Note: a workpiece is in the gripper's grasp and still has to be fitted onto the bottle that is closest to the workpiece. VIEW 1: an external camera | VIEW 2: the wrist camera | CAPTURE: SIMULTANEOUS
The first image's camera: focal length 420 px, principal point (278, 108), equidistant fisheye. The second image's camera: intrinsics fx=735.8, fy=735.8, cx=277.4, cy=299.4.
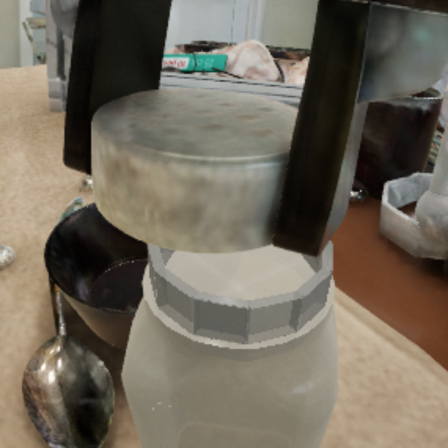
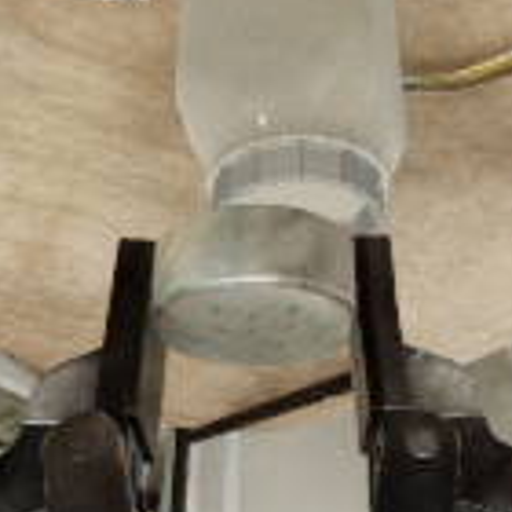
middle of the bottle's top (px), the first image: (241, 243)
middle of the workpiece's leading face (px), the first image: (203, 194)
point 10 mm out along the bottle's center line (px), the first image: (244, 197)
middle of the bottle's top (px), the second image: (298, 225)
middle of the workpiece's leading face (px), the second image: (255, 259)
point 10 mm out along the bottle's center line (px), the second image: (298, 269)
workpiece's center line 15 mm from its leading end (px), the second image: (255, 326)
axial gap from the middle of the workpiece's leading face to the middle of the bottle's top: 7.9 mm
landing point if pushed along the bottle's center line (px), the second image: (256, 225)
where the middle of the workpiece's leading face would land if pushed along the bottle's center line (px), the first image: (202, 229)
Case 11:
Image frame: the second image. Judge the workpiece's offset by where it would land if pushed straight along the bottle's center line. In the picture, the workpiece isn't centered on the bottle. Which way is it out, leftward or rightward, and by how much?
Leftward, 8.6 mm
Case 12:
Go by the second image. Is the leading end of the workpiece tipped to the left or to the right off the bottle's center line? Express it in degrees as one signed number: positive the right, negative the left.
-1
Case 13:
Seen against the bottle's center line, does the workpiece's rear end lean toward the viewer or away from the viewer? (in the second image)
toward
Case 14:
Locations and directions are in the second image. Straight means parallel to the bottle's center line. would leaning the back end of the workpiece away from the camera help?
yes
